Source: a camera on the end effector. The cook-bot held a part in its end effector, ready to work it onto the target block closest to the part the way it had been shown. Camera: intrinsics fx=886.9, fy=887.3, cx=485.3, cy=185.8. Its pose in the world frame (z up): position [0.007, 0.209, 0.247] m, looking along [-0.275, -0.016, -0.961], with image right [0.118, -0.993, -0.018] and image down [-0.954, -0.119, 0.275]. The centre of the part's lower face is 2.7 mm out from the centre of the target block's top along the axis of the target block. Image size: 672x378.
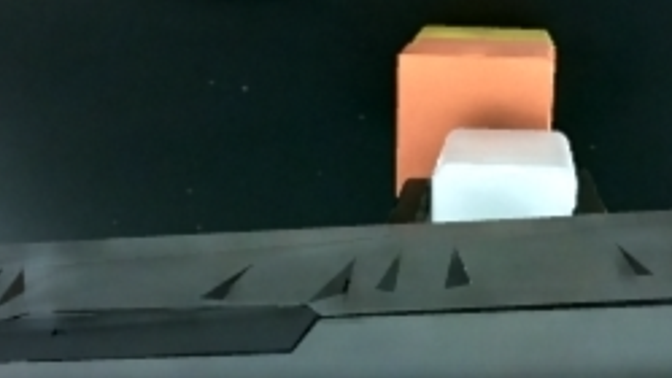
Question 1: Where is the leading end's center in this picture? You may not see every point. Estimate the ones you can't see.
(505, 200)
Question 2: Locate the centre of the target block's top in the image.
(473, 135)
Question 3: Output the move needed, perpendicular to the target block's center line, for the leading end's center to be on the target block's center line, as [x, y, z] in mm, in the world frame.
[13.1, 8.7, 0.0]
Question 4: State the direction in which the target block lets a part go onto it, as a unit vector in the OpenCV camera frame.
[0.02, -0.28, 0.96]
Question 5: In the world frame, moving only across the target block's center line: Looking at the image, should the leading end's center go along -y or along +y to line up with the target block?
+y
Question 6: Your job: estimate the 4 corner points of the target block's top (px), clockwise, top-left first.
(397, 51), (554, 57), (545, 215), (396, 209)
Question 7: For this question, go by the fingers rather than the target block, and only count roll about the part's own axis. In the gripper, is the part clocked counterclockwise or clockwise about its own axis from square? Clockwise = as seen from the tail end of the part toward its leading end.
clockwise
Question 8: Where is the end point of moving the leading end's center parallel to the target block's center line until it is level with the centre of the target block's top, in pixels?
(505, 197)
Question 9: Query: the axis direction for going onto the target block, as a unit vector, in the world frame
[0.00, 0.00, -1.00]
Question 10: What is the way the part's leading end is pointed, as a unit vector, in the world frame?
[0.00, -0.02, -1.00]
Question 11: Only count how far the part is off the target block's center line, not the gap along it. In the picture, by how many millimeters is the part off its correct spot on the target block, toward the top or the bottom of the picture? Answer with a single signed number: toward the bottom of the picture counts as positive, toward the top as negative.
+14 mm
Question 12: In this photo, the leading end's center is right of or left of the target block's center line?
right
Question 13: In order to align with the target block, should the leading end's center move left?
yes
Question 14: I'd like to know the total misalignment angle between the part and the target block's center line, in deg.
1.3°
